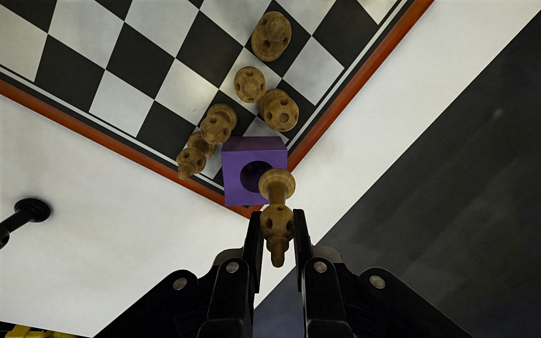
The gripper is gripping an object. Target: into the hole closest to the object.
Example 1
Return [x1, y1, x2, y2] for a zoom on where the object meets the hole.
[190, 120, 390, 320]
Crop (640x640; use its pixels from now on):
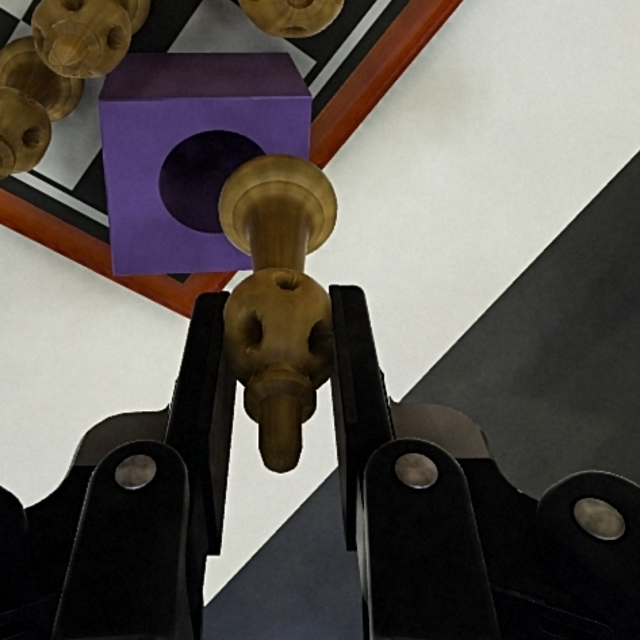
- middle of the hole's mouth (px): [217, 183]
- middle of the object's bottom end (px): [277, 202]
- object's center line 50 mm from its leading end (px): [279, 366]
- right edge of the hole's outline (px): [273, 173]
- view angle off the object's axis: 33°
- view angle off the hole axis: 27°
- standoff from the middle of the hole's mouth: 19 mm
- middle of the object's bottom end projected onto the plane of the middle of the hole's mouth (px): [268, 166]

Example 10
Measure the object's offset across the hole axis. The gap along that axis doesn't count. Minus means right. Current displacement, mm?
-14 mm

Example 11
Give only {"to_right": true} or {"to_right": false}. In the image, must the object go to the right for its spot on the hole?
{"to_right": false}

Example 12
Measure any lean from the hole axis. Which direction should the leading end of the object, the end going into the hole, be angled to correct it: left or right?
left

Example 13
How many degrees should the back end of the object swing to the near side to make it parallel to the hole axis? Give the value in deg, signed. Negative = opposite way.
3

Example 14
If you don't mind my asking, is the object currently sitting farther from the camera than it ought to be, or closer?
closer

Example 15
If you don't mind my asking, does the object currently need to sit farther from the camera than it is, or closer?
farther
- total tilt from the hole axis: 8°
